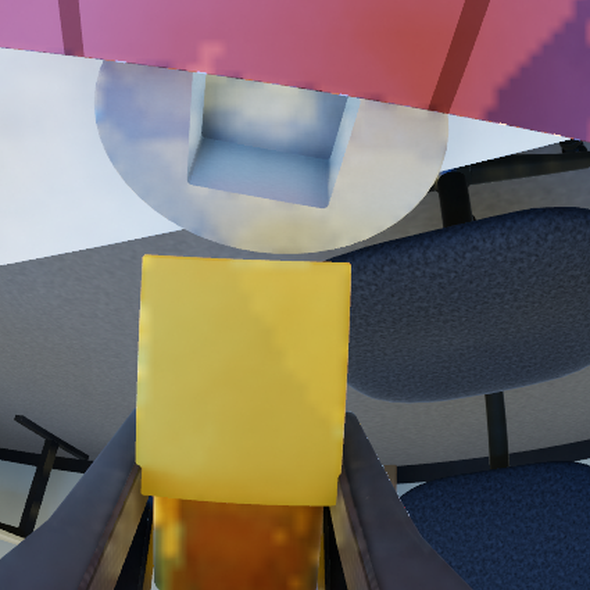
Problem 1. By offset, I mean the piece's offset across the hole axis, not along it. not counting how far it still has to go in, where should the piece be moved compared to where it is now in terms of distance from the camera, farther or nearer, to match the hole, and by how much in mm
nearer, 2.2 mm
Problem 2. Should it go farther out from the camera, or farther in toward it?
Farther in toward the camera, 2.2 mm.
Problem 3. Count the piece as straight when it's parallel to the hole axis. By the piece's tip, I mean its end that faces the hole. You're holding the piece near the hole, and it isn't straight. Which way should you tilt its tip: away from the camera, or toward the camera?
away
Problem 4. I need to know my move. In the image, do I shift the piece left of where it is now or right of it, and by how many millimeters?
Left of it, 0.8 mm
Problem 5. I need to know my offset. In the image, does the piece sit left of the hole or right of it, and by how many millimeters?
Right of it, 0.8 mm
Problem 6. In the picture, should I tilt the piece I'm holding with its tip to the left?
No
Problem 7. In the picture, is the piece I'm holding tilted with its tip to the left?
Yes
